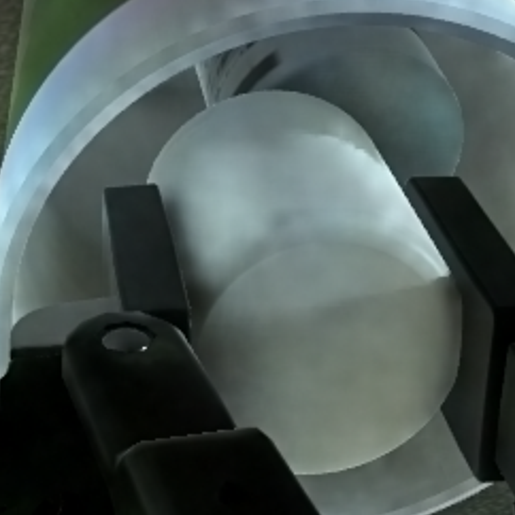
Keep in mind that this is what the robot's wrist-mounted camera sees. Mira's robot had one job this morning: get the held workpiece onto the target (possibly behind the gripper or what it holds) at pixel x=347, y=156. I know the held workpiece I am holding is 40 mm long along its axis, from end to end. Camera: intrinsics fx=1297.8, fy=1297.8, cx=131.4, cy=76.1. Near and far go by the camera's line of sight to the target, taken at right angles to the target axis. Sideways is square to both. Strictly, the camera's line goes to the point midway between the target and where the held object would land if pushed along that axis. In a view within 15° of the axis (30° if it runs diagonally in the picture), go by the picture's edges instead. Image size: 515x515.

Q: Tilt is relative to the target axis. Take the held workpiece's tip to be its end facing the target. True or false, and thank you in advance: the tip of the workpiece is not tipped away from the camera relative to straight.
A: False
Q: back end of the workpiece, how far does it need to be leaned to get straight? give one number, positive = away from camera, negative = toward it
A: +11°
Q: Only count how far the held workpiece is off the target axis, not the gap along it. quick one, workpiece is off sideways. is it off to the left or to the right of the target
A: to the left
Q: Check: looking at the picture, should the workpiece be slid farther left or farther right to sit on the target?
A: Farther right
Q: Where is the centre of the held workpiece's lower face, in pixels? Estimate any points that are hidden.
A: (264, 203)
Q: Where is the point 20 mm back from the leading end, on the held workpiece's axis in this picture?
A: (289, 271)
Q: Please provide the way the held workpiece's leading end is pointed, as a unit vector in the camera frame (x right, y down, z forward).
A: [-0.06, -0.33, 0.94]
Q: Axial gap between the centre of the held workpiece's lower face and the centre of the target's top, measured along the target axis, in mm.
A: 4.8 mm
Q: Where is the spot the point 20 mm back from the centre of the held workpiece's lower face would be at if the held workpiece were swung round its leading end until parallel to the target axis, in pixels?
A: (294, 296)
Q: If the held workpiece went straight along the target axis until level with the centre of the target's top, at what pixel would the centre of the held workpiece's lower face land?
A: (258, 184)
